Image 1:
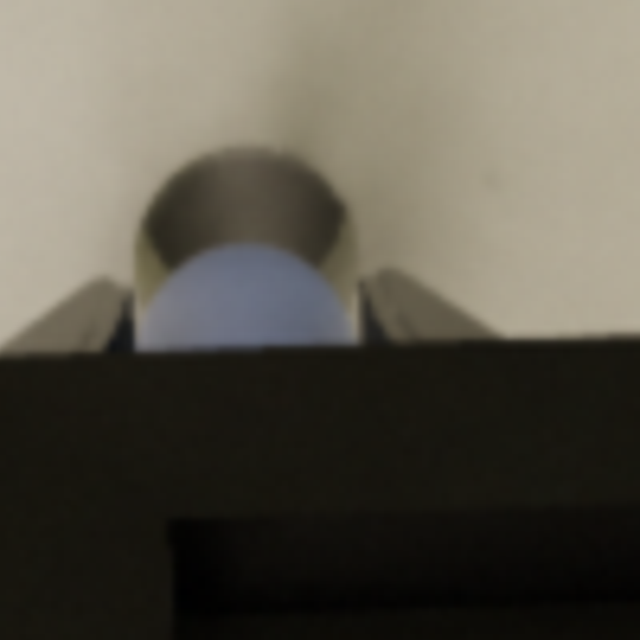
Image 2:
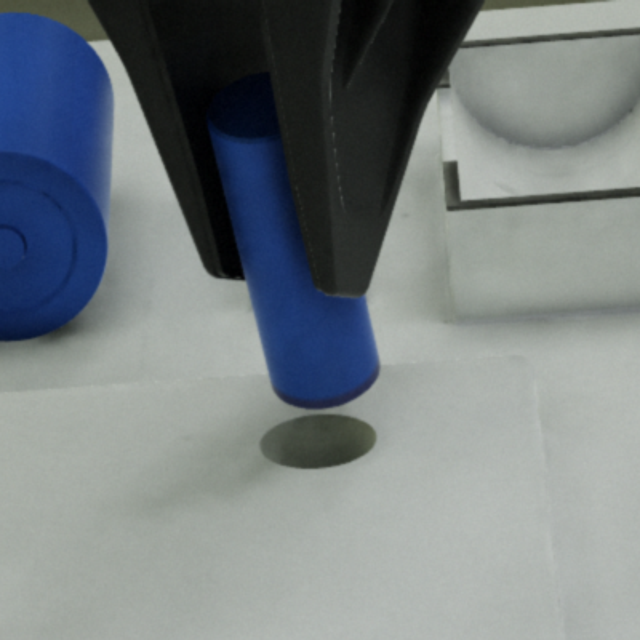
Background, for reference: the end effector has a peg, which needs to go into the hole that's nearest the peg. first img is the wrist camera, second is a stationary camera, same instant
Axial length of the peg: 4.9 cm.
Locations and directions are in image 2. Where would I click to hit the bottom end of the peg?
(326, 375)
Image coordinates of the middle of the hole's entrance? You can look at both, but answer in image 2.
(318, 440)
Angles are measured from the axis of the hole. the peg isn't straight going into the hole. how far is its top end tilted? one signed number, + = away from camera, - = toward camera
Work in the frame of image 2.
-13°
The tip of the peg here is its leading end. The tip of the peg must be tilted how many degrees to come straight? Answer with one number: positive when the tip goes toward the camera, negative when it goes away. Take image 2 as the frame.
+13°
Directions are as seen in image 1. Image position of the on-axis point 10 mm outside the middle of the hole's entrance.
(249, 320)
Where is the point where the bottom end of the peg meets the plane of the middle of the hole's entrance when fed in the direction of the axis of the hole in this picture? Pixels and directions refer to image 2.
(330, 430)
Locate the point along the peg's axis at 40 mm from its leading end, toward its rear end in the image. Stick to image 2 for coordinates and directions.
(276, 158)
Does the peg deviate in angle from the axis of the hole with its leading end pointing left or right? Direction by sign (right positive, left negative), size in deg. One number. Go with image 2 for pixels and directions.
6
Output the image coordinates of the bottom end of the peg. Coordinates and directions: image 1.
(246, 366)
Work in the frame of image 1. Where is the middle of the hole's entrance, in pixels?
(246, 262)
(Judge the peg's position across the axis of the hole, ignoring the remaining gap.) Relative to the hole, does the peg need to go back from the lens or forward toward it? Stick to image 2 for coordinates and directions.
Forward toward the lens, 3.0 mm.
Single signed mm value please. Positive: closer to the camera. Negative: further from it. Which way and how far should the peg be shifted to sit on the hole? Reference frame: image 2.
3.0
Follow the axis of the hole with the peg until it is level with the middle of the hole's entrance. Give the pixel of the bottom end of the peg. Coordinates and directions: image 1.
(243, 312)
